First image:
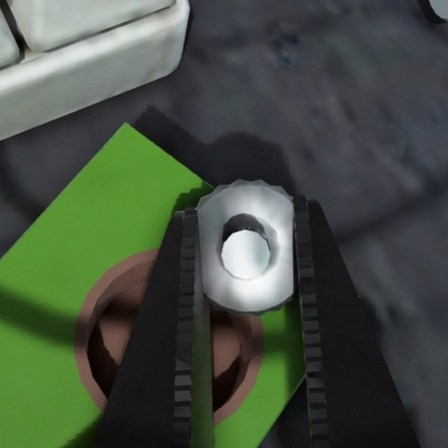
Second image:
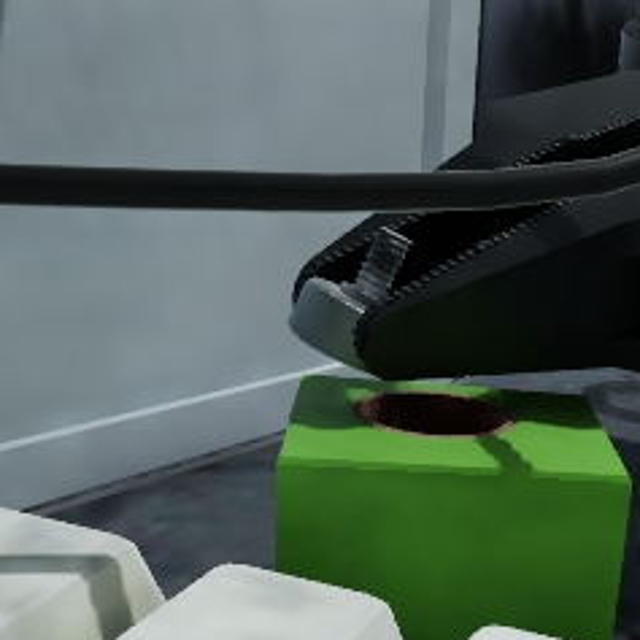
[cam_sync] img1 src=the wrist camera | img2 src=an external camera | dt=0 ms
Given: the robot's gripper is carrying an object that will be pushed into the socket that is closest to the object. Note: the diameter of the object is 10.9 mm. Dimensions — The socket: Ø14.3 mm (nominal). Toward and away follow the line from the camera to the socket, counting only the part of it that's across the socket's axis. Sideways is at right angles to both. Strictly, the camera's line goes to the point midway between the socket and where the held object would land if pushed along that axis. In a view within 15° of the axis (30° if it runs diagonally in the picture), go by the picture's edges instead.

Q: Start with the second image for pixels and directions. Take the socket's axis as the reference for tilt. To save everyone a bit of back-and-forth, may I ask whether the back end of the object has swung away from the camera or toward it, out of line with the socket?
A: Away
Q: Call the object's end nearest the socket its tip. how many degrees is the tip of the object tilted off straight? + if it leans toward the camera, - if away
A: +4°
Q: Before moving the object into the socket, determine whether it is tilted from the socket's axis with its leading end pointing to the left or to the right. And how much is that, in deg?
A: 22° left
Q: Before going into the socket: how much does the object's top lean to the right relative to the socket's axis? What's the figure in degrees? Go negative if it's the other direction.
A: +22
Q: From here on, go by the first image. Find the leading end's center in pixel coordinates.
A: (250, 244)
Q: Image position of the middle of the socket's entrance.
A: (170, 338)
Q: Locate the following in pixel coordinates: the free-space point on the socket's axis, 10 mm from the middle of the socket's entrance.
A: (180, 312)
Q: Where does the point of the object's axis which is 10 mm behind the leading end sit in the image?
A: (246, 251)
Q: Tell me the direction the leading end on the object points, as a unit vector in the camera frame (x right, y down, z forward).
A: [0.03, 0.07, 1.00]
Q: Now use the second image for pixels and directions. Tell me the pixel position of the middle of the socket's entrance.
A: (434, 413)
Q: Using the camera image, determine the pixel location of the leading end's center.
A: (339, 352)
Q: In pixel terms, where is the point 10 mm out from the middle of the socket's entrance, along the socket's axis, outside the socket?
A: (440, 315)
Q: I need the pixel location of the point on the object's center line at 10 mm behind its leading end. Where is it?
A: (383, 260)
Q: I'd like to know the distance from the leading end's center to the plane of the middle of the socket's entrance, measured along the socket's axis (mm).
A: 5.3
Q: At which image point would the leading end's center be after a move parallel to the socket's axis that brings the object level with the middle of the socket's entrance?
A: (338, 404)
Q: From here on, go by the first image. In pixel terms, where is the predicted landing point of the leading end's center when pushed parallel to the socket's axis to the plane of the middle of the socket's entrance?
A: (241, 261)
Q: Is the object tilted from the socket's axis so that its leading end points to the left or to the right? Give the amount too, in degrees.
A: 1° right
